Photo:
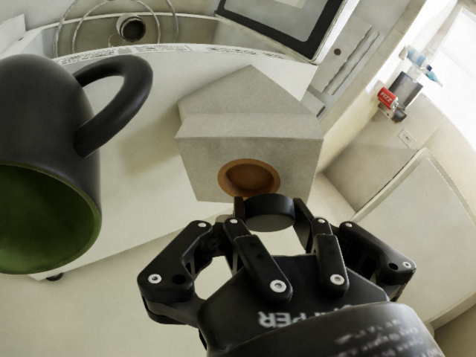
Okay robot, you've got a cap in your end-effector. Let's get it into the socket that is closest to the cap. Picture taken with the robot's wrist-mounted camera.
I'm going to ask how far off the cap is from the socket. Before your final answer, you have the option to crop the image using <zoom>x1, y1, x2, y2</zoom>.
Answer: <zoom>200, 130, 330, 260</zoom>
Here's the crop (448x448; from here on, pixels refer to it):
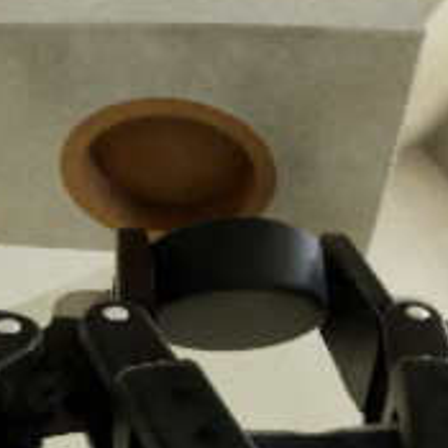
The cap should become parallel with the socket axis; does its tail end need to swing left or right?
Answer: Left
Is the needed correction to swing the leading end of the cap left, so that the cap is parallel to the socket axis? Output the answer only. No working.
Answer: No
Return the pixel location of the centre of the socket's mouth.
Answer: [167, 179]
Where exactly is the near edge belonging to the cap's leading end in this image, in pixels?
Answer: [240, 213]
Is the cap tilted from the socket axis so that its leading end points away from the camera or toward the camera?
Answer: Toward
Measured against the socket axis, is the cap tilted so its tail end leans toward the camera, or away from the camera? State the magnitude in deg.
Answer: 10° away
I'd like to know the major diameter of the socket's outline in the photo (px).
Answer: 176
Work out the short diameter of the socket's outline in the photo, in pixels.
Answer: 117
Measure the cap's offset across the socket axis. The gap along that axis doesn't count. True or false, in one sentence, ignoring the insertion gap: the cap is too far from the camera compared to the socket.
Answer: True, it is too far from the camera.
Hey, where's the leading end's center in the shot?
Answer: [231, 257]
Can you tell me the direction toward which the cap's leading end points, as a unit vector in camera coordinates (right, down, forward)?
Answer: [0.02, -0.84, 0.55]
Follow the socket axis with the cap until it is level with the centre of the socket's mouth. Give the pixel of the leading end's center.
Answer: [233, 200]
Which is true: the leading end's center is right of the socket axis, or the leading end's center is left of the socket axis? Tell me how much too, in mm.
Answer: 17 mm right
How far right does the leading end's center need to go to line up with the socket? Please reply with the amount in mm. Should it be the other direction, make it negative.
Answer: -17
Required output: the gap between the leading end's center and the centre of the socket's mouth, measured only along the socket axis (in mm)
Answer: 18
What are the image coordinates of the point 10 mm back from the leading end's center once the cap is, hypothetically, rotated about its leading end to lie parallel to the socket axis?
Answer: [229, 292]
